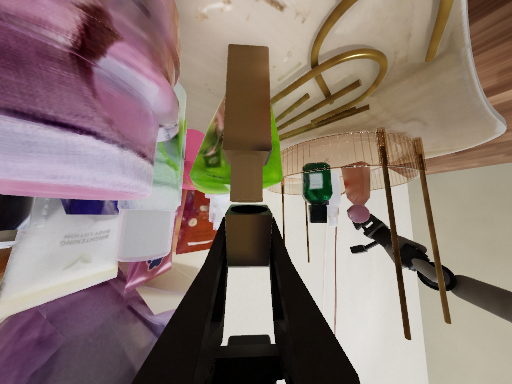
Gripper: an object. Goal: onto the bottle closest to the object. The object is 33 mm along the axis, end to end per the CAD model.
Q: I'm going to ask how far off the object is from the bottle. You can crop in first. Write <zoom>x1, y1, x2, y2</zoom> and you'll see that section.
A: <zoom>200, 190, 300, 290</zoom>
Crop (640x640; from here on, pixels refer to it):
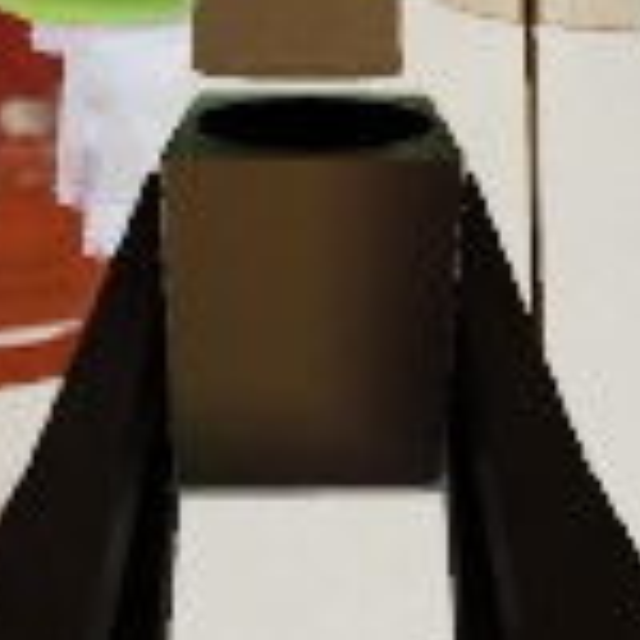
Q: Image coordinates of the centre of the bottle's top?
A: [299, 73]
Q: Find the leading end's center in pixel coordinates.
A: [313, 120]
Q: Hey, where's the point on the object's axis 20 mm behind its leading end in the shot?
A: [311, 305]
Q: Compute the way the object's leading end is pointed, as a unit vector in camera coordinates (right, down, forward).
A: [0.02, -0.99, -0.11]
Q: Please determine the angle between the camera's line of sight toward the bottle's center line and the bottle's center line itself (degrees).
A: 84.5 degrees
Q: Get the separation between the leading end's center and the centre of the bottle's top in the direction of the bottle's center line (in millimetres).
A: 5.2 mm
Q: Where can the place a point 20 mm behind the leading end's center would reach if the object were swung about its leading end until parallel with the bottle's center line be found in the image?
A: [311, 320]
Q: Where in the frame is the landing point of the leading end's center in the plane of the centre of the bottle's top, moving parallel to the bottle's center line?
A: [314, 70]
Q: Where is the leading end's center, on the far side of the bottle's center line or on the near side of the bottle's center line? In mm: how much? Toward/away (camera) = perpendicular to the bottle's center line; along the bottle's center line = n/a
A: Unclear from this view: somewhere between 15.0 mm to the near side and 15.0 mm to the far side. A closer look or another angle would help.
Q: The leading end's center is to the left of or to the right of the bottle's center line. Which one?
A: Right
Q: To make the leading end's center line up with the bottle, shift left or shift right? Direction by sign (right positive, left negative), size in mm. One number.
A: -1.6
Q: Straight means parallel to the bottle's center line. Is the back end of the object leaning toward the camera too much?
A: No
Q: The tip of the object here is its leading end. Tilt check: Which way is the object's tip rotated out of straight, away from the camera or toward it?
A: The tip is rotated 15.6° toward the camera.
